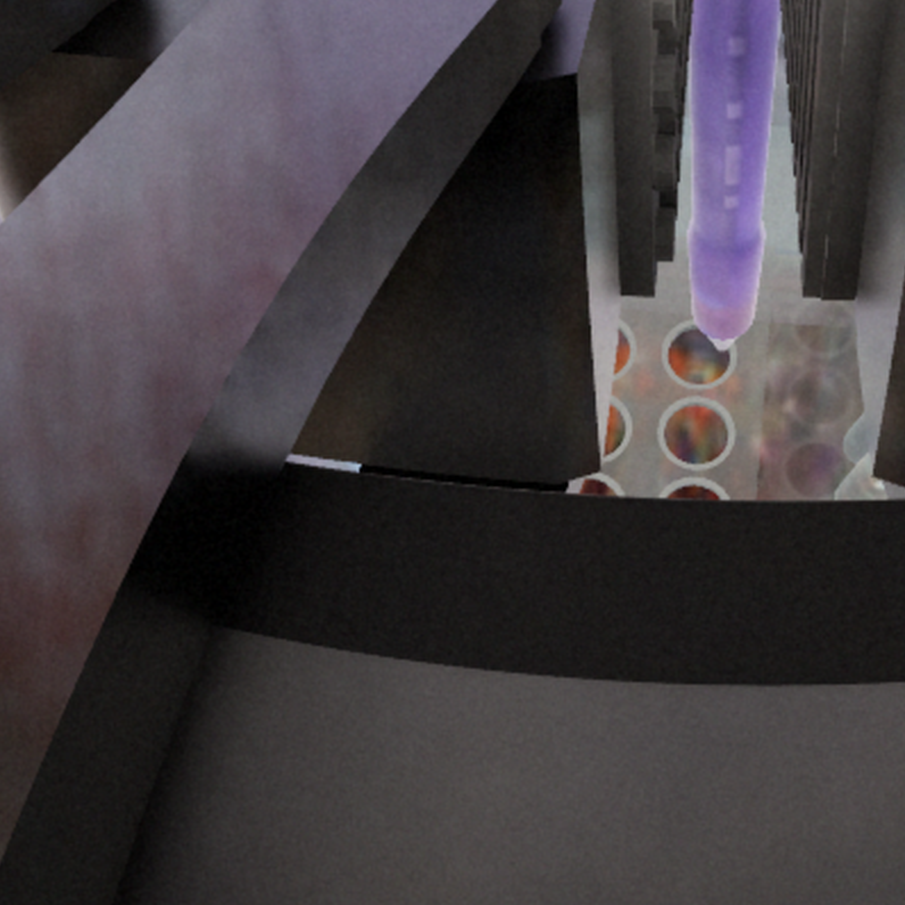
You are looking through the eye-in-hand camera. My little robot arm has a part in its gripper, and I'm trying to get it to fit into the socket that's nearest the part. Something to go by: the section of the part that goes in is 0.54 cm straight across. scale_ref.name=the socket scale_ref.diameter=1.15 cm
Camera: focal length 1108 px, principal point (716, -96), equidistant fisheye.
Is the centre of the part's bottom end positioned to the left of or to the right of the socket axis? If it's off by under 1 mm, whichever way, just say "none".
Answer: Right
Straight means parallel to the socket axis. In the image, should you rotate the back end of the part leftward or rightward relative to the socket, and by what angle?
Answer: Rightward, 4.4°
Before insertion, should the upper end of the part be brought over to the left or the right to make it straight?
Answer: right
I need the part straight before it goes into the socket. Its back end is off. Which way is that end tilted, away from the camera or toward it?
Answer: Away from the camera.
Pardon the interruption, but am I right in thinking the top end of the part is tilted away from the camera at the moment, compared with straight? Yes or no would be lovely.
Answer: Yes
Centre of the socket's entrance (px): (699, 354)
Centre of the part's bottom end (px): (722, 348)
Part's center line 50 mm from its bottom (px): (727, 212)
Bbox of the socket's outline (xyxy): [667, 324, 731, 384]
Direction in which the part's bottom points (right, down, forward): [-0.01, 0.71, 0.70]
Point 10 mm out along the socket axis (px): (702, 339)
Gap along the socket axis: 4.4 mm
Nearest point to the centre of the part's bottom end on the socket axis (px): (700, 347)
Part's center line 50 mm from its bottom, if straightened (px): (746, 253)
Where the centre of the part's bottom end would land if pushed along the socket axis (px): (720, 354)
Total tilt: 7.8°
